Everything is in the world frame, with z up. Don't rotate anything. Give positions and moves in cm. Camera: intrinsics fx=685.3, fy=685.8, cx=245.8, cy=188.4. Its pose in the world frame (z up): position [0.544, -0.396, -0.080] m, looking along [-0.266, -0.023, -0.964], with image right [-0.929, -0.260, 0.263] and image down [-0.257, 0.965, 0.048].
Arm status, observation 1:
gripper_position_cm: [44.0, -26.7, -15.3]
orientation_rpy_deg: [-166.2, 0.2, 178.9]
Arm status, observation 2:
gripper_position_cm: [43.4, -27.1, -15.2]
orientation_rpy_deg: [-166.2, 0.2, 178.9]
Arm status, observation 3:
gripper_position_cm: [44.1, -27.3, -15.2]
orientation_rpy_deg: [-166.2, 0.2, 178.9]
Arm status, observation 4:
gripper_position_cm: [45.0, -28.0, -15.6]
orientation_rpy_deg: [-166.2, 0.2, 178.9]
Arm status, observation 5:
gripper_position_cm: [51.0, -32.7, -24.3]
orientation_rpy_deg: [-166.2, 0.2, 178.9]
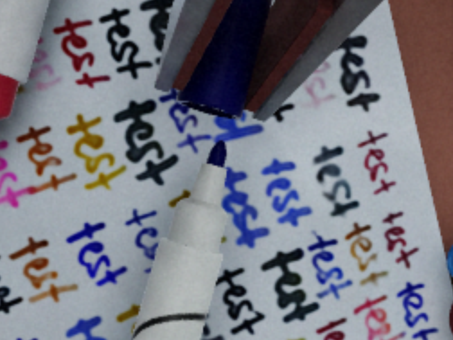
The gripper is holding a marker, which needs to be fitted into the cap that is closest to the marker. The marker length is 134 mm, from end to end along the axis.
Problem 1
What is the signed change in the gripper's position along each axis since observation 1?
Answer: [7.0, -6.0, -9.0]

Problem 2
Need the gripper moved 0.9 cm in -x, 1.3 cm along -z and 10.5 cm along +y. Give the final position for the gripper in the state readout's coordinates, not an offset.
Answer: [50.1, -22.2, -25.6]

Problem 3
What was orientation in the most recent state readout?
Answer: [-166.2, 0.2, 178.9]
